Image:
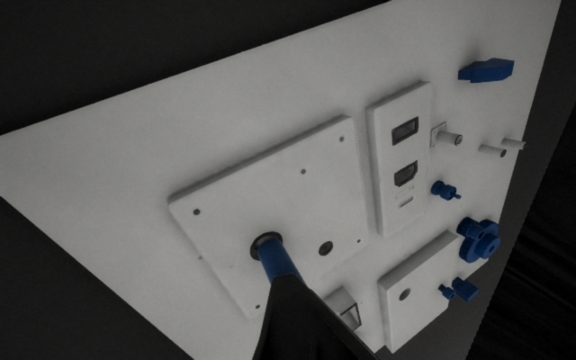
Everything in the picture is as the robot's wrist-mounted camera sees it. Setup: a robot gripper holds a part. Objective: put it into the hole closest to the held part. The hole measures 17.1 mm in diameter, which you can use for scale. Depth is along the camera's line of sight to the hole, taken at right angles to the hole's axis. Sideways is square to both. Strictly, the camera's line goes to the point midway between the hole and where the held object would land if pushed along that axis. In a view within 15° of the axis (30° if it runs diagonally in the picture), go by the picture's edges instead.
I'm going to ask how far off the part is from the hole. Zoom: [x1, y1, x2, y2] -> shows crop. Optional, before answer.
[230, 200, 330, 300]
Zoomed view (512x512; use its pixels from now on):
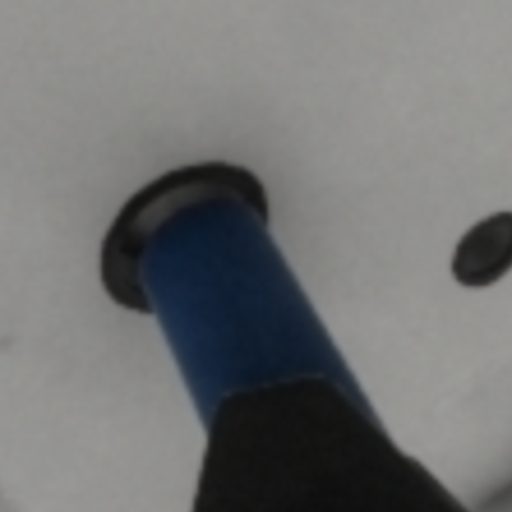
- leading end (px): [202, 250]
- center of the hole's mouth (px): [186, 241]
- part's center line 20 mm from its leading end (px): [264, 372]
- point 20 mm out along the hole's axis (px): [253, 354]
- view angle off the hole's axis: 44°
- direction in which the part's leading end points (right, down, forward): [-0.39, -0.40, 0.83]
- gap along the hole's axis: 2.6 mm
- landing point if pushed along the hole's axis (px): [194, 237]
